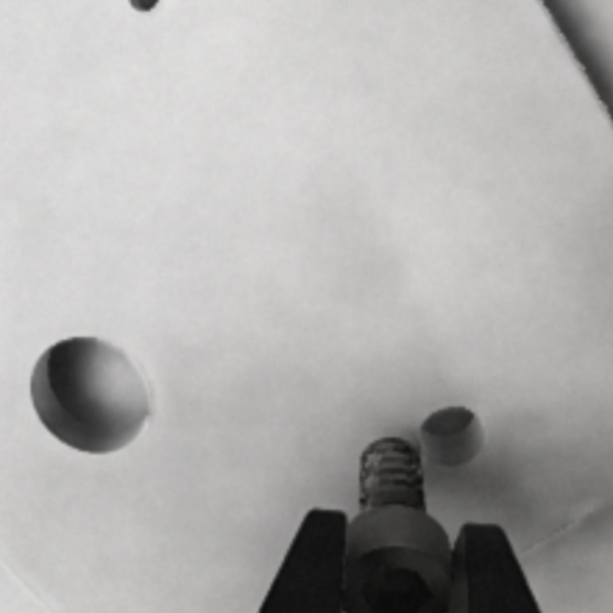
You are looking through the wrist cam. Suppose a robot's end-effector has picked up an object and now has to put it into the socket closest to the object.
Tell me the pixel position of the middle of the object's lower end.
(390, 461)

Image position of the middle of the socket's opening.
(452, 437)

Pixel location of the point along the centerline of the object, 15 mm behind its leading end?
(392, 523)

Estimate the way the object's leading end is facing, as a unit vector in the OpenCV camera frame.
[-0.05, -0.33, 0.94]

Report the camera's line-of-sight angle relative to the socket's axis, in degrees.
28

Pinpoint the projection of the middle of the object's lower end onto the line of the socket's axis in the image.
(454, 445)

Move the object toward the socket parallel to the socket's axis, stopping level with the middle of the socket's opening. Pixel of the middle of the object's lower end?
(389, 453)

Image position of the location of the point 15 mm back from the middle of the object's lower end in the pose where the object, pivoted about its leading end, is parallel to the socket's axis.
(395, 521)

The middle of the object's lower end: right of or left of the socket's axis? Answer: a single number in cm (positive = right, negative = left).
-0.9

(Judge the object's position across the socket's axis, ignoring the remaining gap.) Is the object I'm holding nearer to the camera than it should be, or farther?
It's farther than it should be.

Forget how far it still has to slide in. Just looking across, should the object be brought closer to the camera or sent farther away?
closer

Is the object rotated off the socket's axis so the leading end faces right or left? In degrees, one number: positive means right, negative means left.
2

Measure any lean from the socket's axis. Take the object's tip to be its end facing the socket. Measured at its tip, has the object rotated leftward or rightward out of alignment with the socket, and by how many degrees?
Rightward, 2°

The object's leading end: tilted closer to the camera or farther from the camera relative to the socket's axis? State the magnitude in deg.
1° closer
